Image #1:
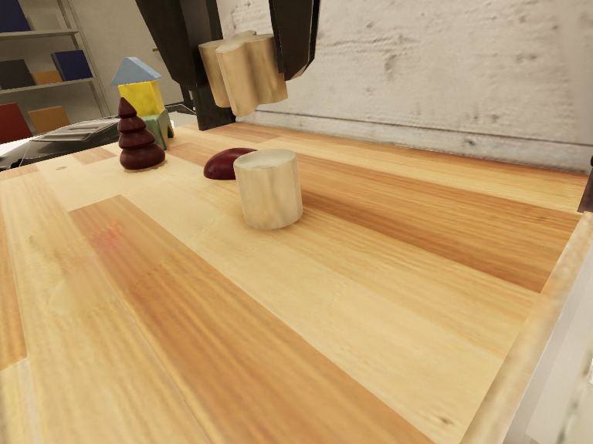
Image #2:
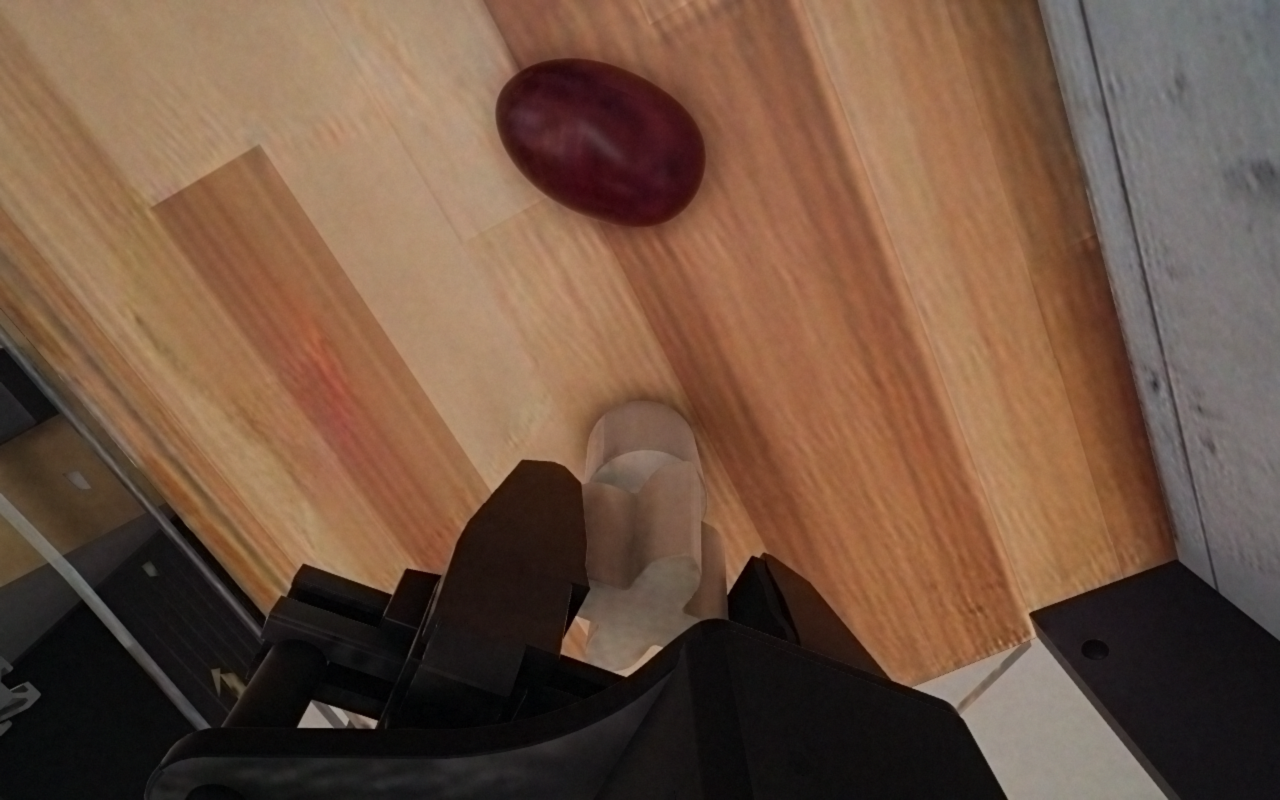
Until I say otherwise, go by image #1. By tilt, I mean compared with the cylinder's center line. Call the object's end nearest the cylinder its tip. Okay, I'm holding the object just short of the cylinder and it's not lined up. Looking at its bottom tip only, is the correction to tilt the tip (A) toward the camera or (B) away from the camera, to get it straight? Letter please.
A
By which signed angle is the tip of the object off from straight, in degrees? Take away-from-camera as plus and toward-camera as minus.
+11°
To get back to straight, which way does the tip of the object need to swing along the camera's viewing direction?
Toward the camera
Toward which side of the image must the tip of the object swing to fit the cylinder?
Left
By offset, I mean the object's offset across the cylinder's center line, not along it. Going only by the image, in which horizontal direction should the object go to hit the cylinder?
Rightward
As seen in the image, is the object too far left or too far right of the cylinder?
Too far left
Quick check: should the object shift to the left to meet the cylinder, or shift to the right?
It should shift to the right.
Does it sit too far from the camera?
Yes.
